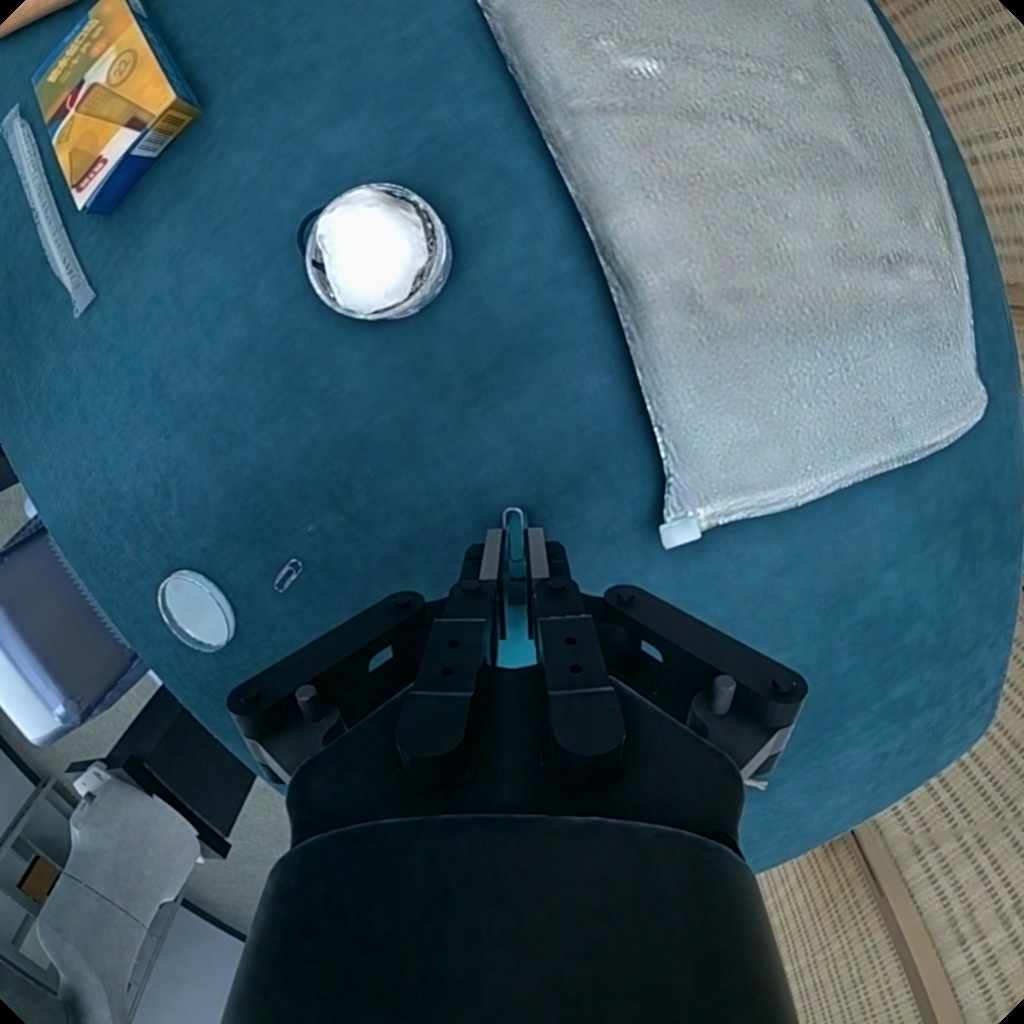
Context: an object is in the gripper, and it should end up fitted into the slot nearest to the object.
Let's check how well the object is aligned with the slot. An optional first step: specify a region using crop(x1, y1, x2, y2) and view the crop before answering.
crop(450, 510, 560, 620)
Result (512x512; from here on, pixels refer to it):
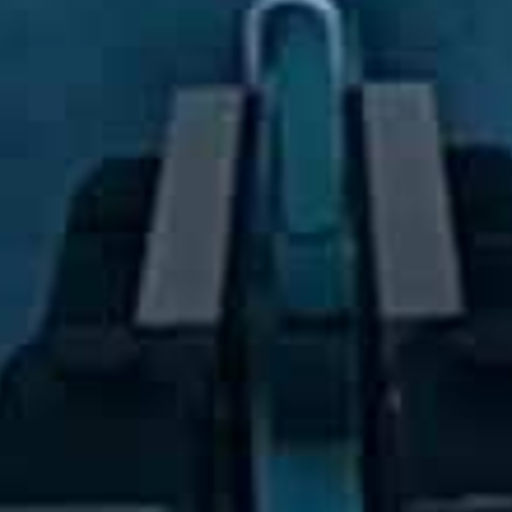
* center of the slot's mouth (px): [314, 319]
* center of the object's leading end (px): [314, 321]
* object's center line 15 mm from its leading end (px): [305, 151]
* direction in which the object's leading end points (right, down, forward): [0.05, 0.93, 0.37]
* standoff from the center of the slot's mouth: 0.0029 m
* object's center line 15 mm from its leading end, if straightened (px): [320, 152]
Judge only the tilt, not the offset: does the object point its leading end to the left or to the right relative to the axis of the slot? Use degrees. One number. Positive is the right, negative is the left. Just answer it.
4
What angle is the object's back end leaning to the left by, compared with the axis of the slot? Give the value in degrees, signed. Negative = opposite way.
4
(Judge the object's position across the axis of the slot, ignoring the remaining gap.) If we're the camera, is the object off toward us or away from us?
toward us
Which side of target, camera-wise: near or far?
Near.
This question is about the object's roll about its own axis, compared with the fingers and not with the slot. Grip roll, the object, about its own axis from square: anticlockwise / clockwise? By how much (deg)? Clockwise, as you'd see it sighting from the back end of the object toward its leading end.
1° clockwise
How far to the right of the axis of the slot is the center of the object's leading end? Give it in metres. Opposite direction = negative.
0.0000
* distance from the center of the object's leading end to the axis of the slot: 0.0052 m
